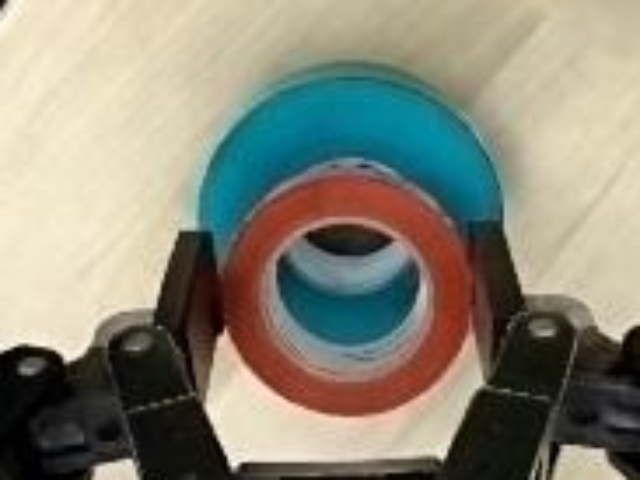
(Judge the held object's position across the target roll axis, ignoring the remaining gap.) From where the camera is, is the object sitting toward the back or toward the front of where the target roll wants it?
back
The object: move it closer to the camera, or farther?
Closer
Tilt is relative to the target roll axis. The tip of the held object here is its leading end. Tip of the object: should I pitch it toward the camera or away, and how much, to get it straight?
Toward, 12°
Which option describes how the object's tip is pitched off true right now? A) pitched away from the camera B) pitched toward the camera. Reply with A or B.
A
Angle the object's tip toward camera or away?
toward
